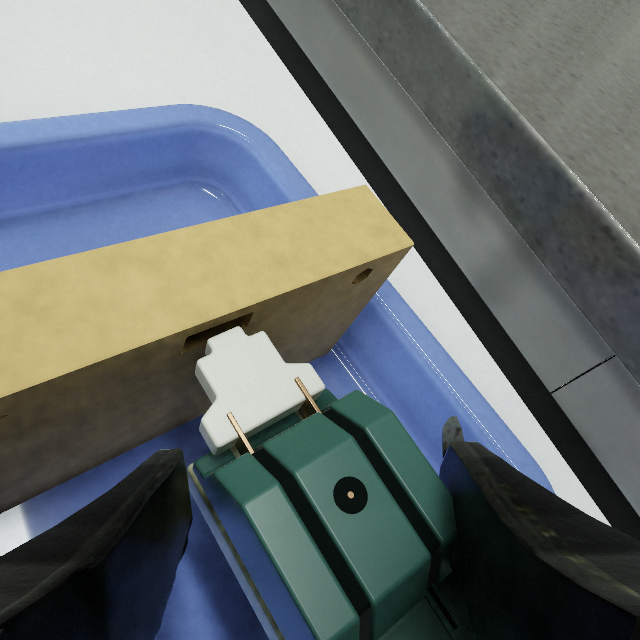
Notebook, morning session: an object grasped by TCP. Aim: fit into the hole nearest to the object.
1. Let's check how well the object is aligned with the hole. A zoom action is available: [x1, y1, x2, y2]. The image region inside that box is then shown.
[50, 250, 370, 570]
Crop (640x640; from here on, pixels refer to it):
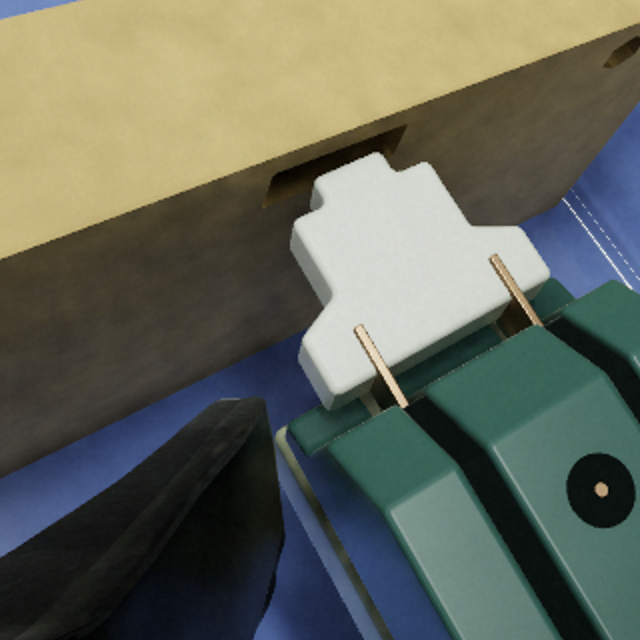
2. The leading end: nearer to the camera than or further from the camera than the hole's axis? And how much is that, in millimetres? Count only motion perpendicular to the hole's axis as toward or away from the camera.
3.3 mm nearer
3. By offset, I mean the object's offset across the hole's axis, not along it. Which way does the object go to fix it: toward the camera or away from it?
Away from the camera, 3.3 mm.
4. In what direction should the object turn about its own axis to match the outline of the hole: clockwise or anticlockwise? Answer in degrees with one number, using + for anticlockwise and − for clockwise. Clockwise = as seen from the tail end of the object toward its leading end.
-7
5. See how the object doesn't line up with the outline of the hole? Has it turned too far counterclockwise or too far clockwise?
counterclockwise
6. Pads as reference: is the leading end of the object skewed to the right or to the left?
Left
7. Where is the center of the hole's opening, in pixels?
(336,165)
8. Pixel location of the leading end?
(343,176)
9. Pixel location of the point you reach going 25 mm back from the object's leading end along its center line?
(441,336)
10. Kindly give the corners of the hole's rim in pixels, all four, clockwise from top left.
(273,174), (409,122), (392,156), (261,209)
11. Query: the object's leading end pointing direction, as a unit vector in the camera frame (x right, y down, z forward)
[-0.55, -0.79, 0.29]
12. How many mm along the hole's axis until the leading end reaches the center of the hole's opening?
3.2 mm
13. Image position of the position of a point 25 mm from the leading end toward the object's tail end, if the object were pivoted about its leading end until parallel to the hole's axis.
(443,334)
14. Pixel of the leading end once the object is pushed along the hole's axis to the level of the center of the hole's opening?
(331,157)
